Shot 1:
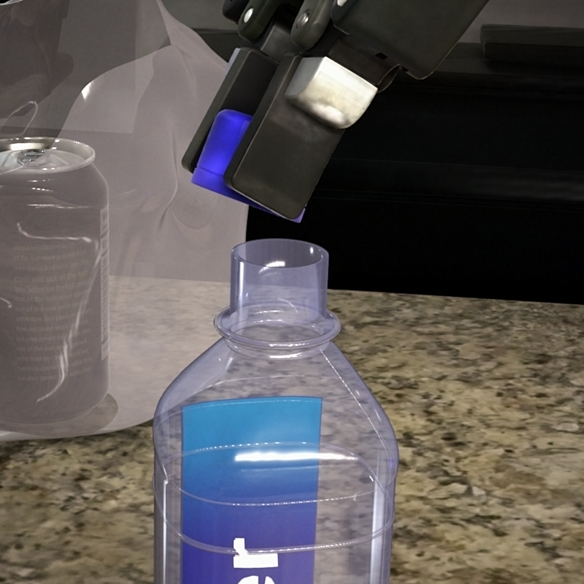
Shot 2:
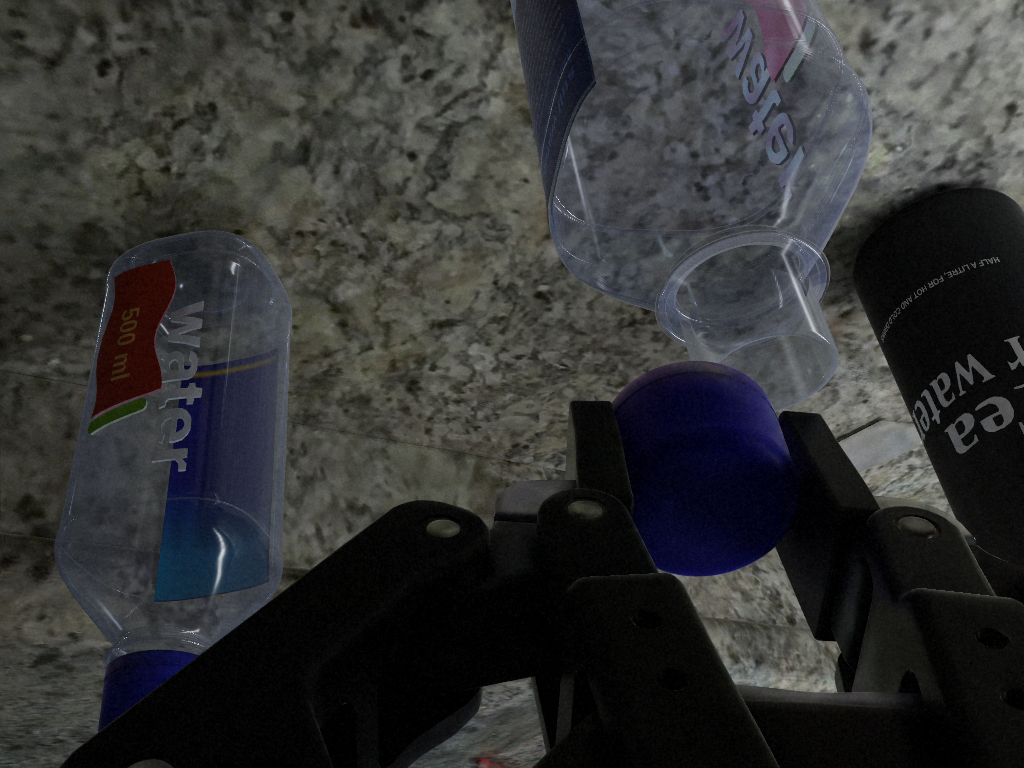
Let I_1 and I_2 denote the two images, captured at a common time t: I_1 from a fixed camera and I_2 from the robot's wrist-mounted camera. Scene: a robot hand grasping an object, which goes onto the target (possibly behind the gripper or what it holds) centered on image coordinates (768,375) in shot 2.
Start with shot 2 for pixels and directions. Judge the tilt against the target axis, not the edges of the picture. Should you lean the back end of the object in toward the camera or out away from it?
away

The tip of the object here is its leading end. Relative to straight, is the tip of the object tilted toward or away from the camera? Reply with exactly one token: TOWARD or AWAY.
AWAY
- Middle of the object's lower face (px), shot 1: (245, 202)
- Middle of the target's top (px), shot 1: (279, 253)
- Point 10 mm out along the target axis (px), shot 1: (281, 216)
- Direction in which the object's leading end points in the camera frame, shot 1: [-0.35, 0.94, 0.06]
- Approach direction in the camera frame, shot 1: [-0.04, 0.94, 0.35]
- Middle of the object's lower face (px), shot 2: (688, 437)
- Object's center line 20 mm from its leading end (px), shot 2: (704, 505)
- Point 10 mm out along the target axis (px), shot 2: (783, 420)
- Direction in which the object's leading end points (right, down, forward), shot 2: [0.03, -0.49, 0.87]
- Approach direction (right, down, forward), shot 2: [-0.11, -0.79, 0.60]
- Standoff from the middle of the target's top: 9.1 mm
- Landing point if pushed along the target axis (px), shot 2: (677, 395)
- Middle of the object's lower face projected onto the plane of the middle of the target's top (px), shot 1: (244, 235)

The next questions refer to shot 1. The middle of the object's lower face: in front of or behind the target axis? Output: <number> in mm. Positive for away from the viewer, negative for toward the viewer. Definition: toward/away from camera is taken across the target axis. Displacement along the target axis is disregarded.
+13.6
